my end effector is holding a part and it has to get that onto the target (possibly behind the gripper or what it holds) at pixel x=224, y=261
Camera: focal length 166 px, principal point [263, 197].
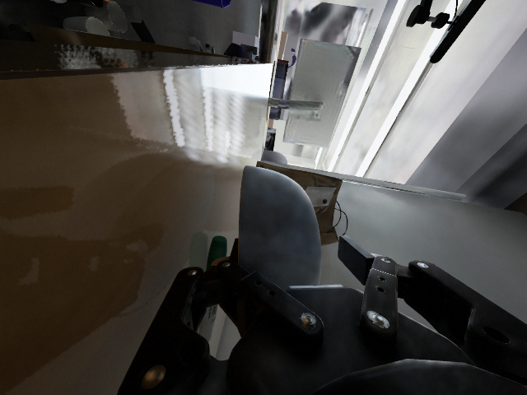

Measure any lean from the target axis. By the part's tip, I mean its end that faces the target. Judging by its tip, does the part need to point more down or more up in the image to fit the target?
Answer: up

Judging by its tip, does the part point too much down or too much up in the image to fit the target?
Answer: down
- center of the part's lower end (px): [247, 242]
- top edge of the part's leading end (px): [248, 174]
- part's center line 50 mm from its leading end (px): [290, 242]
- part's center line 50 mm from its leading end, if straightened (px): [289, 250]
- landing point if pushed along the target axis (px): [229, 239]
